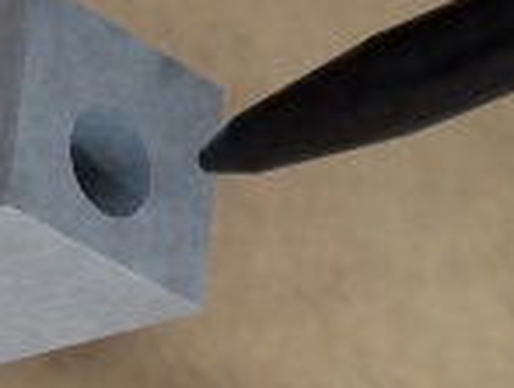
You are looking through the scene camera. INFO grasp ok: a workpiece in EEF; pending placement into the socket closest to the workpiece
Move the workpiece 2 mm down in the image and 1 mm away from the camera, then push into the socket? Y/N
No. That move goes the wrong way. Swing the workpiece's tail end 5° down in the image, pivoting on its leading end. Shift the workpiece 2 mm up in the image and 1 mm away from the camera. Then push it straight in.

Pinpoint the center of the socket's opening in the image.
(110, 160)

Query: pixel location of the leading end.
(204, 162)

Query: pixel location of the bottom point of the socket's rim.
(127, 217)

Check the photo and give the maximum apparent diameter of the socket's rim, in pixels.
118 px

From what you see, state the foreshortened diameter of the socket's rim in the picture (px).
76 px

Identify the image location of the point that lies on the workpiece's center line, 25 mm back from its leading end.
(445, 62)

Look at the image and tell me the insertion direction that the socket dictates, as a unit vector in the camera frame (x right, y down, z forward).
[-0.74, 0.24, 0.62]

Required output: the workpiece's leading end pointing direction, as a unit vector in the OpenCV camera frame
[-0.72, 0.33, 0.61]

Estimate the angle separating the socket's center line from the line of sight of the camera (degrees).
50°

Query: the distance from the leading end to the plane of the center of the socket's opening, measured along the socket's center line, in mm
10 mm

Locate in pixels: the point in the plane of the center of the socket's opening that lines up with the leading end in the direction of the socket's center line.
(114, 188)
